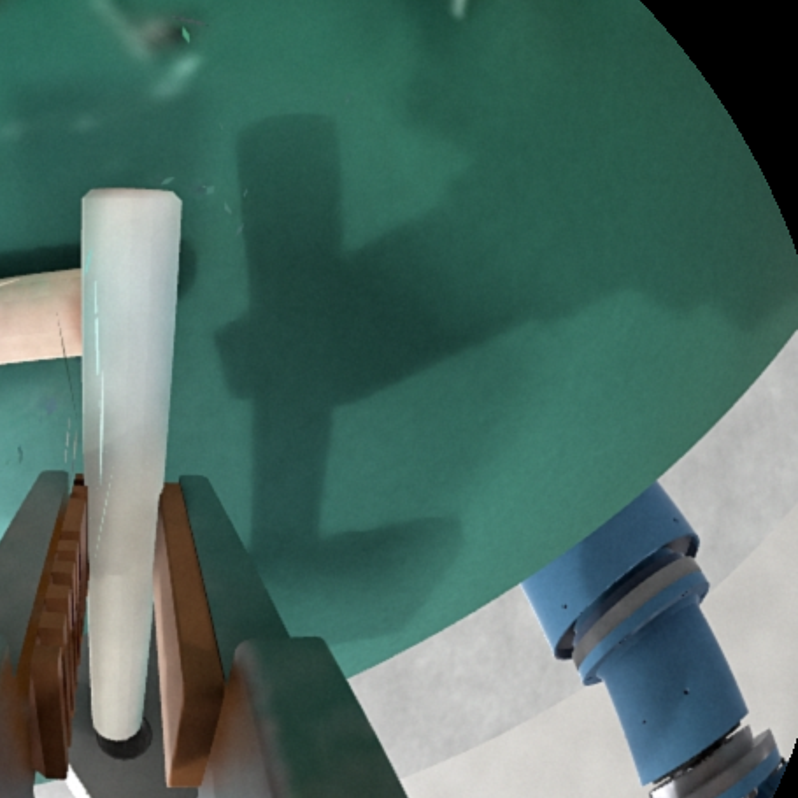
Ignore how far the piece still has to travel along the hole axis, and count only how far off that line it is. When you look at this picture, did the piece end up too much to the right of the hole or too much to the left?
left
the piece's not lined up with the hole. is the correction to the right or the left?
to the right
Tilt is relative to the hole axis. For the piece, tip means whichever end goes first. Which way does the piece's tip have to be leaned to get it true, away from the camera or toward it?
Away
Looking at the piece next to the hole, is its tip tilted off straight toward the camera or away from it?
Its tip is tilted off toward the camera.
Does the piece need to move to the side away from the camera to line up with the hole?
No
